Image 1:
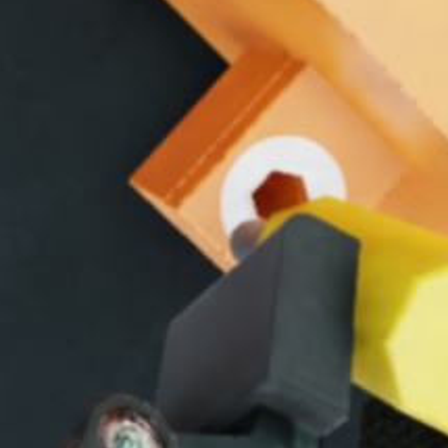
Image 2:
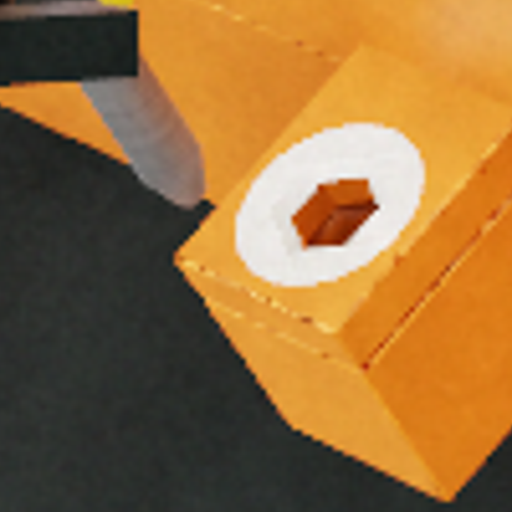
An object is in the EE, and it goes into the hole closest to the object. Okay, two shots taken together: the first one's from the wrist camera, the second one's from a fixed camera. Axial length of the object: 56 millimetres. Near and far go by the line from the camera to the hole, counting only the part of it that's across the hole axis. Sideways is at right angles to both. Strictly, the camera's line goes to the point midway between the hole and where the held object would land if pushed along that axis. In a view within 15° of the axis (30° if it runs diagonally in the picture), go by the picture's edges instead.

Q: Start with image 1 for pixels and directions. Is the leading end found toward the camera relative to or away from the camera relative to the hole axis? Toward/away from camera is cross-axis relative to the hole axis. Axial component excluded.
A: Toward
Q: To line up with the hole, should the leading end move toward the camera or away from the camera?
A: Away
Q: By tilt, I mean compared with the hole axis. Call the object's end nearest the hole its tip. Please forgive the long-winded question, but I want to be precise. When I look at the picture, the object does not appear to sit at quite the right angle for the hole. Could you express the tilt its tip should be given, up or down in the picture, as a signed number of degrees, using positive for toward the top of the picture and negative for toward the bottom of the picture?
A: +2°
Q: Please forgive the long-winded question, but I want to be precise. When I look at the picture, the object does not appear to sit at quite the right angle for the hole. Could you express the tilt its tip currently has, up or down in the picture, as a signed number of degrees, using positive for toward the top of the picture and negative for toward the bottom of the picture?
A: -2°
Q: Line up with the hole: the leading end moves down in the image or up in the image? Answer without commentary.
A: Up
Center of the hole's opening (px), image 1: (283, 202)
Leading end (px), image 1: (239, 237)
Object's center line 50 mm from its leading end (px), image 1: (440, 331)
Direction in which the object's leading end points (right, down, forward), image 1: [-0.31, -0.18, 0.93]
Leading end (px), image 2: (193, 197)
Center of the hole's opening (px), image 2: (328, 204)
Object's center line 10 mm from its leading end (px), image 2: (135, 107)
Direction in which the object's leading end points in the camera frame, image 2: [0.35, 0.66, 0.66]
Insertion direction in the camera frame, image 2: [0.36, 0.64, 0.68]
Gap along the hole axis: 7.1 mm
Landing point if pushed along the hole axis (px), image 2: (234, 257)
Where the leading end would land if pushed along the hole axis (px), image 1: (219, 225)
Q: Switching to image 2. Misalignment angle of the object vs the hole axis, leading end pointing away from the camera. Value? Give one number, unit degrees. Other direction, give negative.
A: -1
